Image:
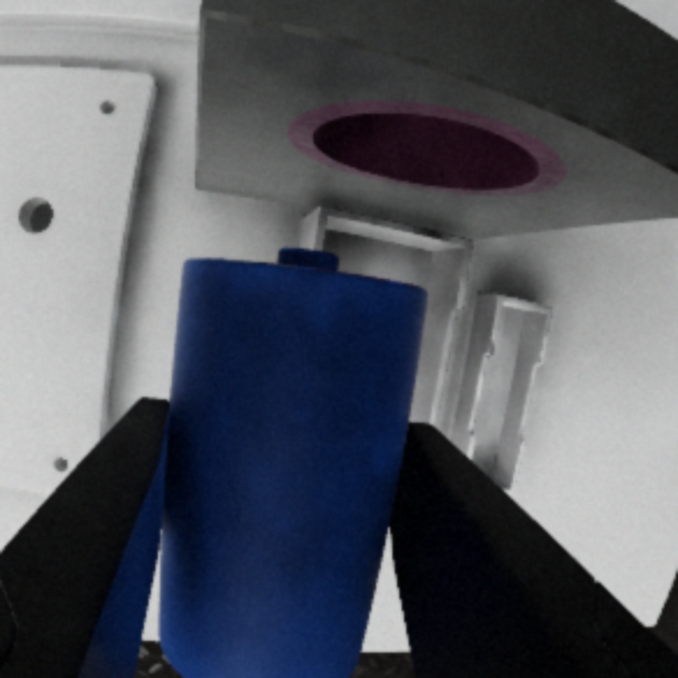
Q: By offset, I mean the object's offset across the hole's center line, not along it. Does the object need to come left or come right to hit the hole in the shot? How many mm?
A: Right, 14.2 mm

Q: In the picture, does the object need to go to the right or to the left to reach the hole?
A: It needs to go to the right.

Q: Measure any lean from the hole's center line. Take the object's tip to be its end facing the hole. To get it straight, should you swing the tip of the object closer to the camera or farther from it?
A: farther

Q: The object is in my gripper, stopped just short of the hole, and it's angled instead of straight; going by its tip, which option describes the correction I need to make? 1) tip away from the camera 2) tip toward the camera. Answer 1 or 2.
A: 1

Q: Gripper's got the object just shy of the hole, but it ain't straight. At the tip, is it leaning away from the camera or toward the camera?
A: Toward

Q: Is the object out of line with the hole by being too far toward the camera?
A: Yes

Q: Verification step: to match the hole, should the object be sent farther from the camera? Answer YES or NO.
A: YES

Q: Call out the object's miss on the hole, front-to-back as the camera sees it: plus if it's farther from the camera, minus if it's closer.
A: -6.7 mm
